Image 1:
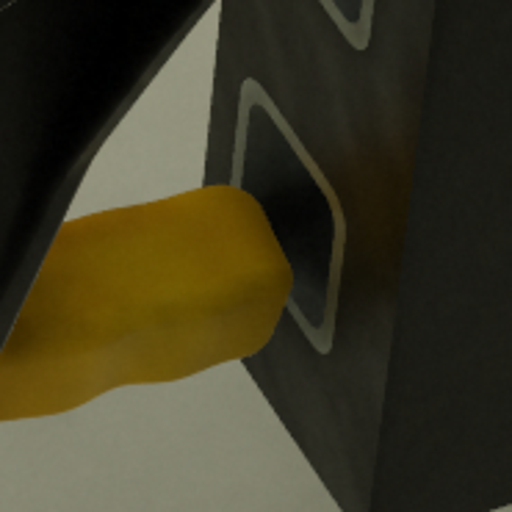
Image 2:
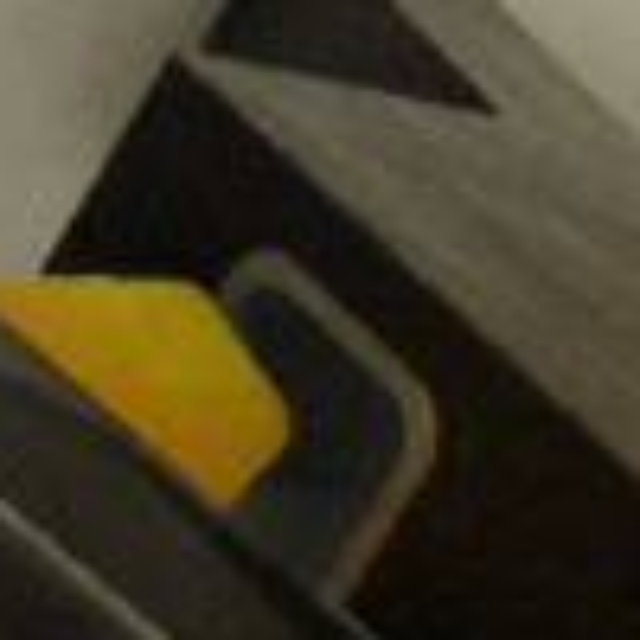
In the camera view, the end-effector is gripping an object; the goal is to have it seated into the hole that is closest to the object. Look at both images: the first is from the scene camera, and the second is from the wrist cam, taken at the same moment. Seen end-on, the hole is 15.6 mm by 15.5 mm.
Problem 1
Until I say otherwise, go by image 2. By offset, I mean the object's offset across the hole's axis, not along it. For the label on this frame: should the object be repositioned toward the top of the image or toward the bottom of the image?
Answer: Bottom
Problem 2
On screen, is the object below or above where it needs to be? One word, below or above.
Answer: above
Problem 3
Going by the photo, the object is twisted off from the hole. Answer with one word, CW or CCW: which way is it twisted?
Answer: CW
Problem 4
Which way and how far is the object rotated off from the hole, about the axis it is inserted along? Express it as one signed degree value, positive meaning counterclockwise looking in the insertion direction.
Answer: -11°
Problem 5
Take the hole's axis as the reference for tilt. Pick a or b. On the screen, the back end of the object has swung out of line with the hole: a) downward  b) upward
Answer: a
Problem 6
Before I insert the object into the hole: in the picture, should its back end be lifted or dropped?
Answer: Lifted
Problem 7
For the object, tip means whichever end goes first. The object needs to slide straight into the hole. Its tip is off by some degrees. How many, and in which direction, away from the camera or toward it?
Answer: 4 degrees, away from the camera.
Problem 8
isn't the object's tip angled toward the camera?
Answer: no
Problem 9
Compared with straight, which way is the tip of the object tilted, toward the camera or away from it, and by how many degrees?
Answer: Away from the camera, 4°
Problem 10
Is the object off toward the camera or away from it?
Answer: away
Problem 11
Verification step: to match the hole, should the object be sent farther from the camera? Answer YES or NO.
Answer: NO
